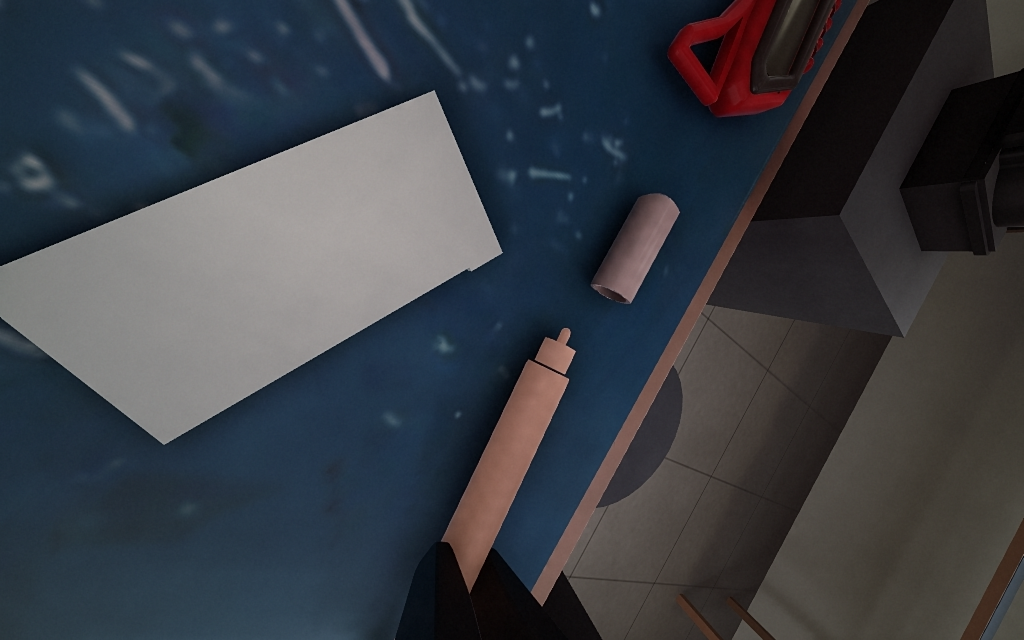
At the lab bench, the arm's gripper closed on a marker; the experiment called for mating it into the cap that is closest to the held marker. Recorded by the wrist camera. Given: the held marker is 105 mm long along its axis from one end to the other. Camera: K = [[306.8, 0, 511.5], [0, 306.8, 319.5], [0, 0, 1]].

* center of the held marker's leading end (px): (567, 328)
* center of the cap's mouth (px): (610, 294)
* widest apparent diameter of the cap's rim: 35 px
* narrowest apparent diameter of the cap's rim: 8 px
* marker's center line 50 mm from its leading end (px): (485, 503)
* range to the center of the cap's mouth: 9.1 cm
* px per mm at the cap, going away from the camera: 0.8
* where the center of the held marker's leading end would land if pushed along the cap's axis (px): (593, 281)
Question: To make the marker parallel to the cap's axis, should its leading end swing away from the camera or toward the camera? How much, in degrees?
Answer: toward, 4 degrees
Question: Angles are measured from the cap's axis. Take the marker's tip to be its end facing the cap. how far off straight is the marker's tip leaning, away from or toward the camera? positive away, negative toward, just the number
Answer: +4°
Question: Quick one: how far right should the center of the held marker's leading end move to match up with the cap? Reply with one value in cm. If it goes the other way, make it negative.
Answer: 0.56
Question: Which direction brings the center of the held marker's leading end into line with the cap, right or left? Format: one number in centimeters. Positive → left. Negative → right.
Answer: -0.56
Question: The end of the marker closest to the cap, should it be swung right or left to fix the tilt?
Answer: It should be swung right.
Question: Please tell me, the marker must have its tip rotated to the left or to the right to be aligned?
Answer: To the right.
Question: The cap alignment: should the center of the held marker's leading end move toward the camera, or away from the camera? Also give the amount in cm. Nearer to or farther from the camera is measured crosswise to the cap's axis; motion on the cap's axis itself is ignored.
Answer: away, 0.42 cm
